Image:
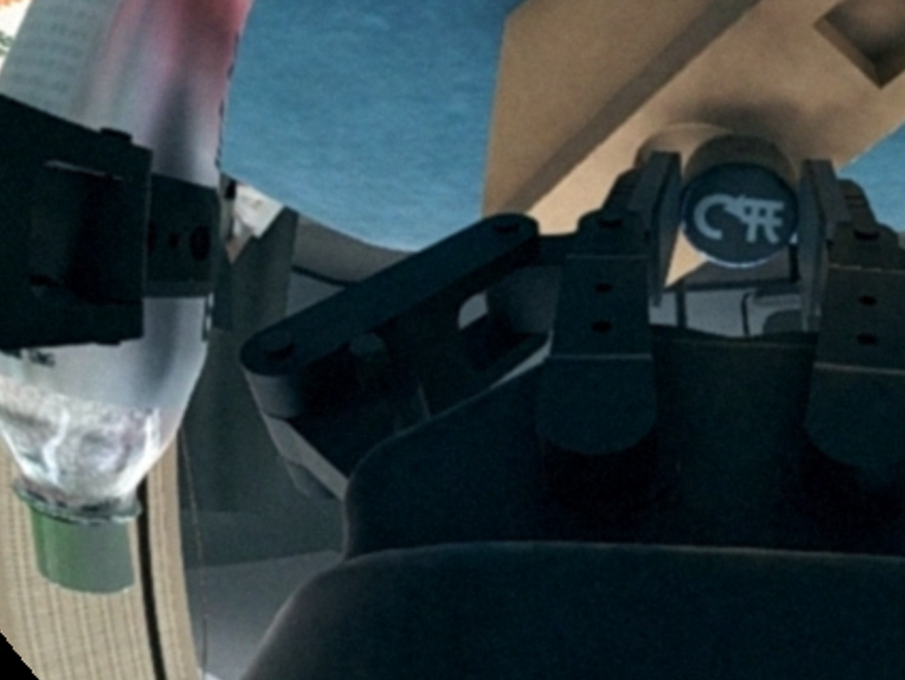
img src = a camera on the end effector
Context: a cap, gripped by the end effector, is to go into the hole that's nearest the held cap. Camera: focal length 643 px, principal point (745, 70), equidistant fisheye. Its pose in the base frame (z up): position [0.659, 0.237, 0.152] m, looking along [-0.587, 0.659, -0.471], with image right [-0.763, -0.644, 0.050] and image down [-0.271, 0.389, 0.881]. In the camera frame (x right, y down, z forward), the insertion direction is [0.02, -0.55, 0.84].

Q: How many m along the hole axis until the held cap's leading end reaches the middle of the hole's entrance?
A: 0.005 m
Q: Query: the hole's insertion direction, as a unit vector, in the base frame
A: [-0.36, 0.33, -0.87]
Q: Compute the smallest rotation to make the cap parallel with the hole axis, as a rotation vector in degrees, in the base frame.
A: [-13, -11, 1]
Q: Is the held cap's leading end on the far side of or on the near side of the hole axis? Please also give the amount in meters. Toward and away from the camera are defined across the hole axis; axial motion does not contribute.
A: 0.003 m to the near side
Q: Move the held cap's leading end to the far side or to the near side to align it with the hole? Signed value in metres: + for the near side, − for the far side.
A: -0.003
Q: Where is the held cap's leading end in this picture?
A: (739, 183)
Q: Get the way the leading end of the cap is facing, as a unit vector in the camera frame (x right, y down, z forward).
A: [0.01, -0.28, 0.96]
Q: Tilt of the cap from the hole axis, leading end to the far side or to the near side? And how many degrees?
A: 17° to the far side
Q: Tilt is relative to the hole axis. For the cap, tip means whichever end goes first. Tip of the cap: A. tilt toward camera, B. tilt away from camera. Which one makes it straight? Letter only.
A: A
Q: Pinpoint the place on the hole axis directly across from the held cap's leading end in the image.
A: (697, 188)
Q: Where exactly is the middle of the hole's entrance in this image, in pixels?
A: (698, 175)
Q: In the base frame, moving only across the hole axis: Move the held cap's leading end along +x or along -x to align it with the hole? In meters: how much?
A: 0.008 m +x
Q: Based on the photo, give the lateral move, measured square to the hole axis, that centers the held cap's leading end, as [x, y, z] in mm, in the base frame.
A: [7.6, 8.7, 0.1]
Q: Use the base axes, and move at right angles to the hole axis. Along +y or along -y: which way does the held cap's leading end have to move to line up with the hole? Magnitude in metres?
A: 0.009 m +y
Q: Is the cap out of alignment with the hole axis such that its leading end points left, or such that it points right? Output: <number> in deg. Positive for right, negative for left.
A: 1
